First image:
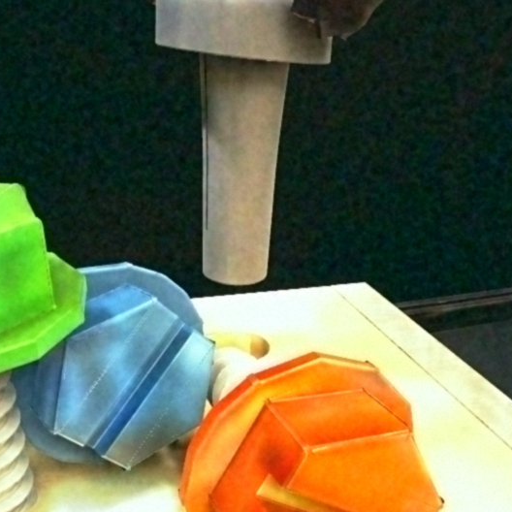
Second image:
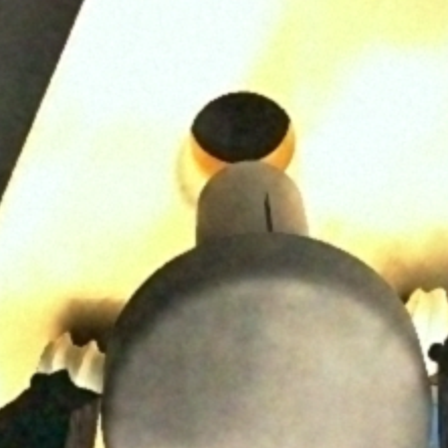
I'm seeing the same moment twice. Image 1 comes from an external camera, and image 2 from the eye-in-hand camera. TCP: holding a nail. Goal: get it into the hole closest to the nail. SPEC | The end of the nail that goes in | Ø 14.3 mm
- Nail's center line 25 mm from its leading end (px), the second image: x=256, y=292
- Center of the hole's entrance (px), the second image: x=241, y=142
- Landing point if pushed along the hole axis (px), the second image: x=245, y=157
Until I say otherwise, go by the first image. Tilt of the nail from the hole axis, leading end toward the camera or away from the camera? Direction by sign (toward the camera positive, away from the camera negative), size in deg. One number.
0
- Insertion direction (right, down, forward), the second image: [-0.02, -0.33, 0.94]
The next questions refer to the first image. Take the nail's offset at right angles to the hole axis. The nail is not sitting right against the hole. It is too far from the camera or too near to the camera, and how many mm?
Too near to the camera, by 2 mm.
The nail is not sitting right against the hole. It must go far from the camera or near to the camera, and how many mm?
Far from the camera, by 2 mm.
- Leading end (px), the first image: x=234, y=273
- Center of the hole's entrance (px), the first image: x=237, y=345
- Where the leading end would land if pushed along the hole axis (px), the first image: x=231, y=349
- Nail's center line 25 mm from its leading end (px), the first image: x=240, y=160
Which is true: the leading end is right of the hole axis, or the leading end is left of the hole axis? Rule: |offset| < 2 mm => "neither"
neither
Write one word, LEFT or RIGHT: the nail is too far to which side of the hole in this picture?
LEFT
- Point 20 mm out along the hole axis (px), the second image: x=246, y=195
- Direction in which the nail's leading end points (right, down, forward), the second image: [-0.01, -0.32, 0.95]
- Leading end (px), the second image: x=250, y=209
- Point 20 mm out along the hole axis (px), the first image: x=241, y=268
